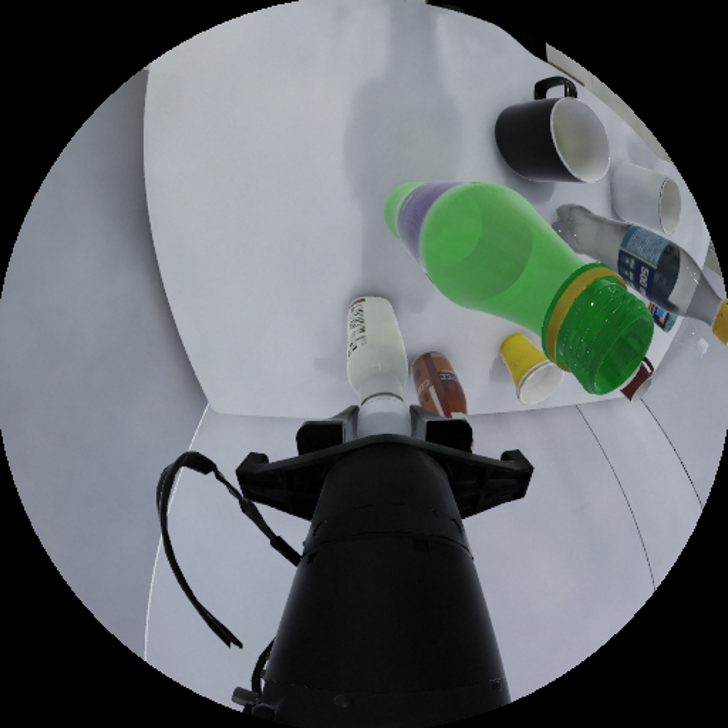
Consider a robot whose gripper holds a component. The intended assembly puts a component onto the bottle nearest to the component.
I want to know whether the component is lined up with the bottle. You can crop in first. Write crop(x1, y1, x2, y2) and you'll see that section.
crop(320, 350, 470, 500)
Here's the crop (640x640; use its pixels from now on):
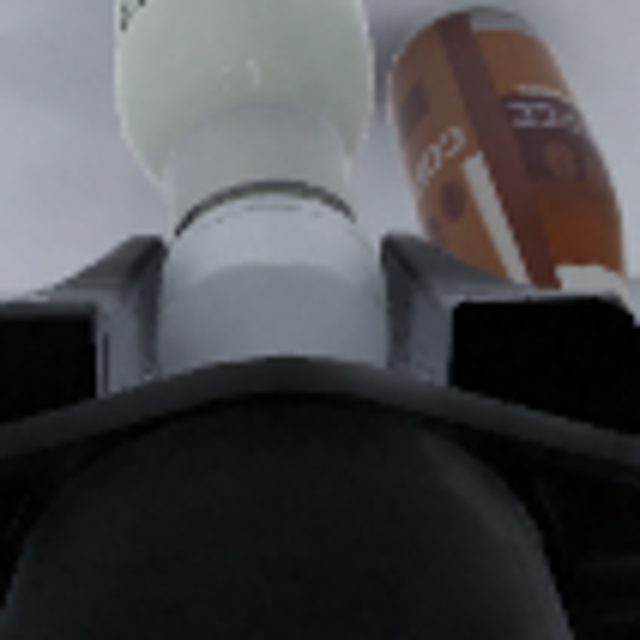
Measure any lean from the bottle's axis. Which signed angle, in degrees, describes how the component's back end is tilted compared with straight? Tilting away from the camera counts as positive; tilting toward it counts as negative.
-16°
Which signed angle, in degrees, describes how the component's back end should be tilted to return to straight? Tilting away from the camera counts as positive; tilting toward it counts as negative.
+16°
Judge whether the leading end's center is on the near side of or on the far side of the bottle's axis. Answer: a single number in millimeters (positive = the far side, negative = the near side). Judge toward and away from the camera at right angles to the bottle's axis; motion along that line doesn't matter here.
+3.7
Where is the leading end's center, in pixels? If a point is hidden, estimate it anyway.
[272, 290]
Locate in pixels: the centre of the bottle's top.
[266, 246]
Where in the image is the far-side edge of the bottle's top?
[273, 303]
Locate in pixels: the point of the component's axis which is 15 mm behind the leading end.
[273, 344]
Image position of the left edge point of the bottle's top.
[171, 258]
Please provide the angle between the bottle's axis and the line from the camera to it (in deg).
49°
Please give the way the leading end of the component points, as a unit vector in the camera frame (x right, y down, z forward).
[0.06, -0.41, 0.91]
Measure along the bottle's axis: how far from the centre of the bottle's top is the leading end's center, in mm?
7.1 mm
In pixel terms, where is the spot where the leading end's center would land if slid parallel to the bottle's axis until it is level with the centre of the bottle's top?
[268, 259]
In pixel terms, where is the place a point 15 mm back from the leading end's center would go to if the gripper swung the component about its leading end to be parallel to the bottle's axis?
[281, 360]
